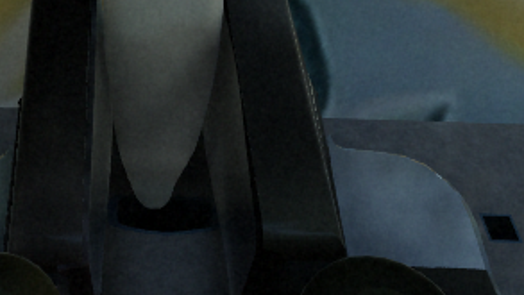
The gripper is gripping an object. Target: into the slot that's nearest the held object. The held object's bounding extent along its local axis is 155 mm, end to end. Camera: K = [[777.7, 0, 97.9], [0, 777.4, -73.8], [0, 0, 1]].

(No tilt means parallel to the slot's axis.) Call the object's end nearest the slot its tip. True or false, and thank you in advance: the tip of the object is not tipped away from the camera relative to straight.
True
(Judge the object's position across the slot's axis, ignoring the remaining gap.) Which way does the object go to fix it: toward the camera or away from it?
Toward the camera, 1.5 mm.
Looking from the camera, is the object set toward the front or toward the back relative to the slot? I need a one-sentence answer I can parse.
It is set toward the back.
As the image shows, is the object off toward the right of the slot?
No
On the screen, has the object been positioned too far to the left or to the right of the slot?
It has been positioned too far to the left.
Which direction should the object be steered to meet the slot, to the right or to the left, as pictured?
It should be steered to the right.
